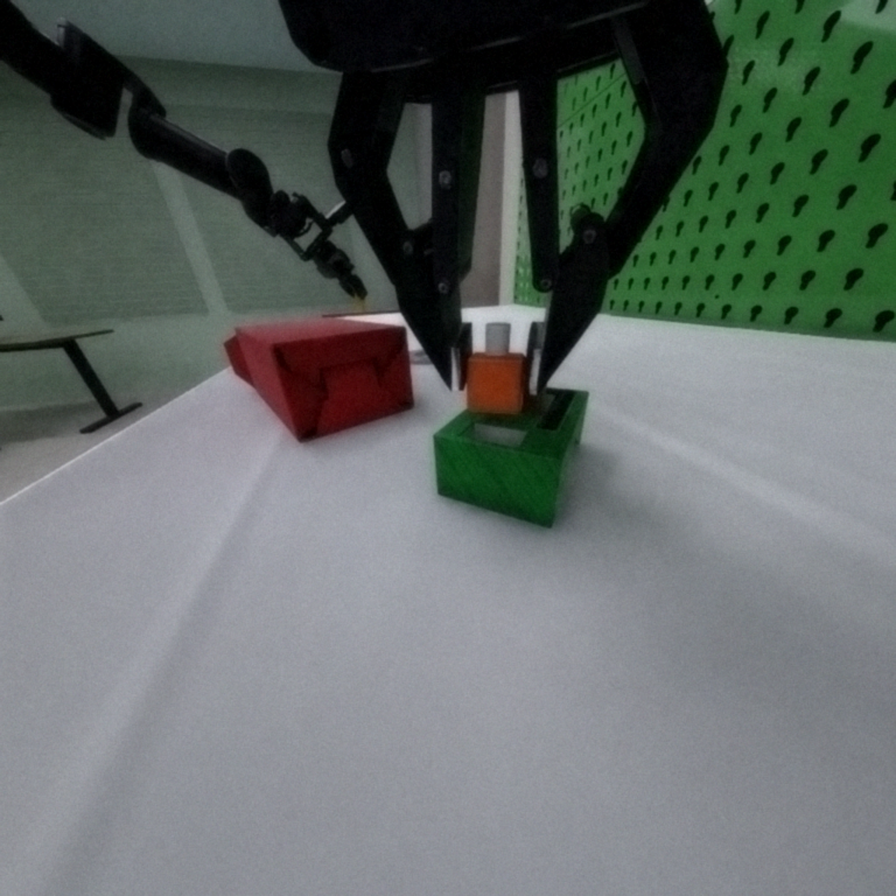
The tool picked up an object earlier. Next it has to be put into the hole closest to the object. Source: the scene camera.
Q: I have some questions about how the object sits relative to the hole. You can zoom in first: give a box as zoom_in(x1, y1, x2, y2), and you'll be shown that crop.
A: zoom_in(370, 280, 590, 500)
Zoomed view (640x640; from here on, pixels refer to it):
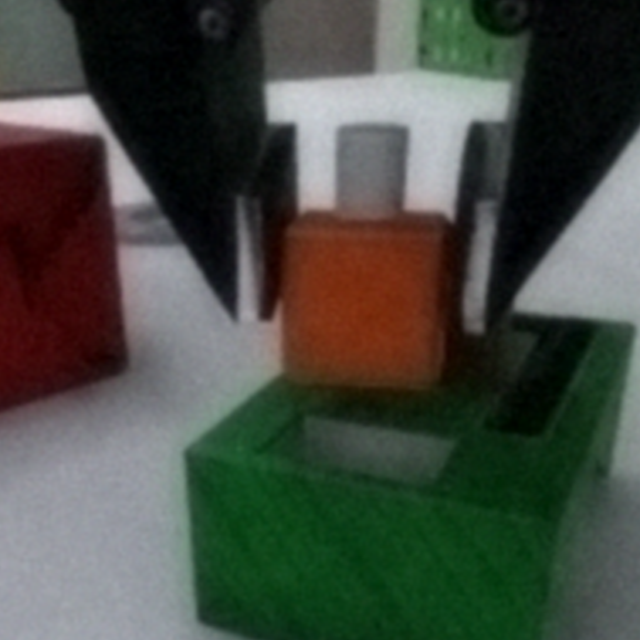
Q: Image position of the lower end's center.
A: [361, 373]
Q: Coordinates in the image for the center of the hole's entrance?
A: [360, 444]
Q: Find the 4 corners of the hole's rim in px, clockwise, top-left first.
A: [259, 451], [303, 411], [460, 437], [428, 484]
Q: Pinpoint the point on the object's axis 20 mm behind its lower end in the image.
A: [367, 244]
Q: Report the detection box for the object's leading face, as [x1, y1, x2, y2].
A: [281, 355, 438, 393]
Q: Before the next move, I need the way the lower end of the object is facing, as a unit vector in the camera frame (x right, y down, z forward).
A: [0.03, 0.88, 0.47]
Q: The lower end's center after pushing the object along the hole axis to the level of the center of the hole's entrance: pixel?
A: [360, 424]
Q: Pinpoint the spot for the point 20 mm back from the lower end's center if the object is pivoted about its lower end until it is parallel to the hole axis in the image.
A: [365, 244]
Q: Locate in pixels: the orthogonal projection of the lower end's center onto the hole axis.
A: [361, 391]
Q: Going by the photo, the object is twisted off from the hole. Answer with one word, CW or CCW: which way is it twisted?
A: CCW
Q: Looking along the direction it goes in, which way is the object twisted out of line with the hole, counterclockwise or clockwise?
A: It's twisted 14° counterclockwise out of line.
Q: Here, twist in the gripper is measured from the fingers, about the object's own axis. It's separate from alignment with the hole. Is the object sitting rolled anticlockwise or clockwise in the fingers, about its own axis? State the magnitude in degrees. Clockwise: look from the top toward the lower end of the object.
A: 0 deg
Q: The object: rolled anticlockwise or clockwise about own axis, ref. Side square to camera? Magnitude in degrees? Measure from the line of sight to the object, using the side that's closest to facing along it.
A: 6 deg clockwise
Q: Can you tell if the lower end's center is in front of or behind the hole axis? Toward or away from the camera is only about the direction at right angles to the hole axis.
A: behind
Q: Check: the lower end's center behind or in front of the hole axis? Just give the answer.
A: behind
